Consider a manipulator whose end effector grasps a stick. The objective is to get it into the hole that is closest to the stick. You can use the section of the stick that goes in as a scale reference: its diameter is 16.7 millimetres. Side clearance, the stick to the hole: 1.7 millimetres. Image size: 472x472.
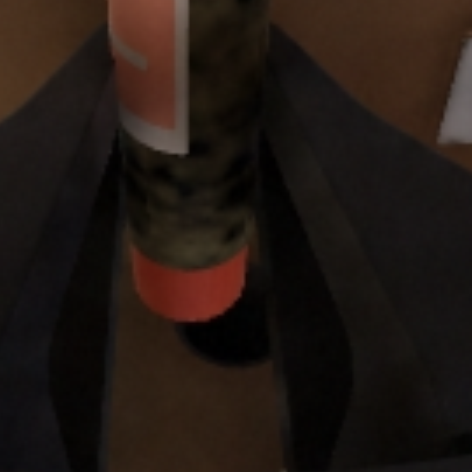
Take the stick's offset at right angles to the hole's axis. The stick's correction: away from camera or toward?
Away from the camera.

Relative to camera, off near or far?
Near

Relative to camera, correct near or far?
Far

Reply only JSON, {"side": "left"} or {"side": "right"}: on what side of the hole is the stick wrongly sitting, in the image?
{"side": "left"}

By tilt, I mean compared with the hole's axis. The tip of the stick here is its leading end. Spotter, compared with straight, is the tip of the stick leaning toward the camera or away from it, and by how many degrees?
Toward the camera, 4°
